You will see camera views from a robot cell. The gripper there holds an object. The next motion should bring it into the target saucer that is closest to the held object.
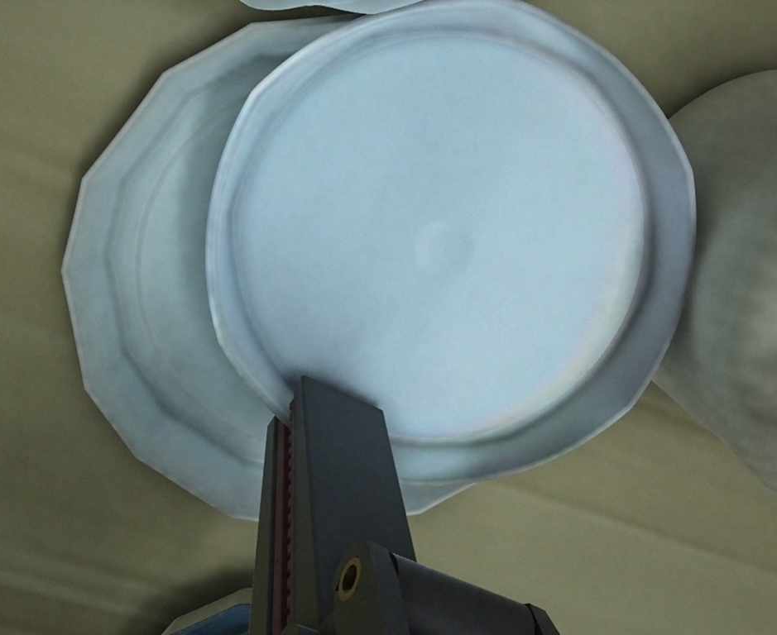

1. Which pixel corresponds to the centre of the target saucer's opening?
(345, 297)
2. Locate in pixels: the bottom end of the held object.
(442, 247)
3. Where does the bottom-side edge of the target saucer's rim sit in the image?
(345, 527)
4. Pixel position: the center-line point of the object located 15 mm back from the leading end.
(451, 257)
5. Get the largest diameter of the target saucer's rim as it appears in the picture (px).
534 px
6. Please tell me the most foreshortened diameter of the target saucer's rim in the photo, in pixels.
497 px
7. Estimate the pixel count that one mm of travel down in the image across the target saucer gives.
3.7
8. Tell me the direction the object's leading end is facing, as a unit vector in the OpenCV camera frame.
[-0.03, -0.24, 0.97]
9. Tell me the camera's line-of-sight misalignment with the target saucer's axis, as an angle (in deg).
19°
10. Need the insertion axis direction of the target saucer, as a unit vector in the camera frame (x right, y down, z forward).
[-0.15, -0.32, 0.94]
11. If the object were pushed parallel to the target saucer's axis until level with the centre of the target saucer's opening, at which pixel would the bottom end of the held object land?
(431, 236)
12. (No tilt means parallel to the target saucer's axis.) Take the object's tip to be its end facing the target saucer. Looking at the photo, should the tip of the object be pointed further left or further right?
It should be pointed further left.
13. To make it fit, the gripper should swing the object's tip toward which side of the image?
Left
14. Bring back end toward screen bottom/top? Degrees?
Toward screen bottom, 5°
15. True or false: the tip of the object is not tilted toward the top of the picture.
True
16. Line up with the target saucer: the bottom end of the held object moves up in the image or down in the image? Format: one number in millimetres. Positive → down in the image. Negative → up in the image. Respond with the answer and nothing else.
+15
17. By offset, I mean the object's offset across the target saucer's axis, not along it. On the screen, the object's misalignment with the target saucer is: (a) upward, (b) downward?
(a) upward
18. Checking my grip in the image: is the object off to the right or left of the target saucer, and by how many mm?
Right, 22 mm
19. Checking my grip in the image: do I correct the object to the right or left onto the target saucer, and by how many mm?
Left, 22 mm
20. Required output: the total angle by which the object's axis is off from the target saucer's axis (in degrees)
8°
